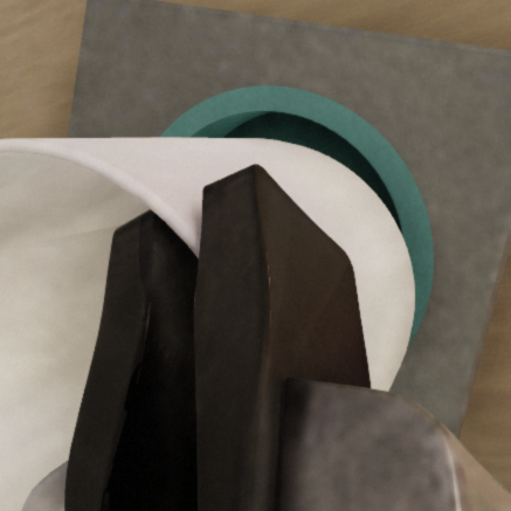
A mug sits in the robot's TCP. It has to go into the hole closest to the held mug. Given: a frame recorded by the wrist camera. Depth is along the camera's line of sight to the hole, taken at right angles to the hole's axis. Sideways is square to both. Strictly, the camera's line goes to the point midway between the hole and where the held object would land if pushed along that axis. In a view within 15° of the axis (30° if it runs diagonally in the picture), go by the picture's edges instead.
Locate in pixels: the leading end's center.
[266, 282]
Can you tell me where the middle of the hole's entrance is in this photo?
[260, 249]
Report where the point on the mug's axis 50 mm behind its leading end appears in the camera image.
[155, 351]
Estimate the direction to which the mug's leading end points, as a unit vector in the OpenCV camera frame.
[0.53, -0.07, 0.85]
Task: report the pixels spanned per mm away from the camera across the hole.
3.7
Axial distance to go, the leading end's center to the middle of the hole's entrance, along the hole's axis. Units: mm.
14.8 mm
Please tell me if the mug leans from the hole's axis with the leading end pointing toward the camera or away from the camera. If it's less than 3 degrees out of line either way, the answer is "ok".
ok
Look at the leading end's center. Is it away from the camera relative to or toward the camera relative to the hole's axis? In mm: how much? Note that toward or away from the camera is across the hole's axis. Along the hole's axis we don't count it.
Toward, 4.0 mm
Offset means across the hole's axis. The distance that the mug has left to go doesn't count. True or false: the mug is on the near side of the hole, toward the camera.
True
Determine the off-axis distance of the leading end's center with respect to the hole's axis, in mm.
8.3 mm
